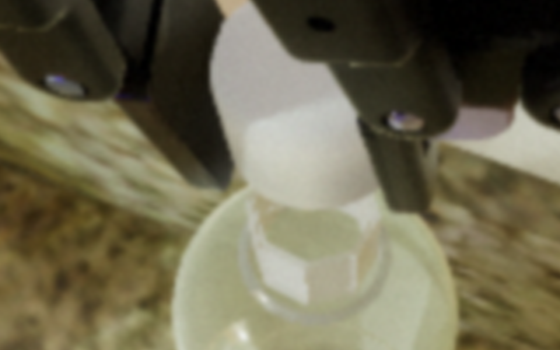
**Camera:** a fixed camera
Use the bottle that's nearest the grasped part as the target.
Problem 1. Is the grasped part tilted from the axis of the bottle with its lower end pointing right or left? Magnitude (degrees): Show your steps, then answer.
Lower end at [319, 135]
10 mm back along its center line: [311, 94]
If it were straight, that would be at [318, 99]
The difference has a component of 7.0 px left
At about 6.79 px/mm, that's 7.0 / 6.79 = 1.0 mm
Its tail end leans asin(1.0 / 10) = 6° that way, so its lower end points right
Answer: 6° right
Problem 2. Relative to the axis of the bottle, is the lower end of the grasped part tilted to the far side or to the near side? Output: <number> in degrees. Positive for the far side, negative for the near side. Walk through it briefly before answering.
If it were straight, the grasped part would be seen about 31° from end-on
It's seen about 37° from end-on
Its tail end leans 37 - 31 = 6° to the far side, so its lower end points to the near side
Answer: -6
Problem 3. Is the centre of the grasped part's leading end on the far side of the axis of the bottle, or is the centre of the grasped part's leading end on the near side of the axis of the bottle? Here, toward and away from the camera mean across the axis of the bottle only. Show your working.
Lower end at [319, 135], bottle at [313, 208]
Gap along the axis ≈ 13.7 mm
Pushed straight on, it lands at [320, 178]
Its miss has a component of 29.8 px to the far side
Scale that way ≈ 5.28 px/mm
Offset = 29.8 / 5.28 = 5.6 mm
Answer: far side
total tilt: 8°
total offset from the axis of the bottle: 5.8 mm
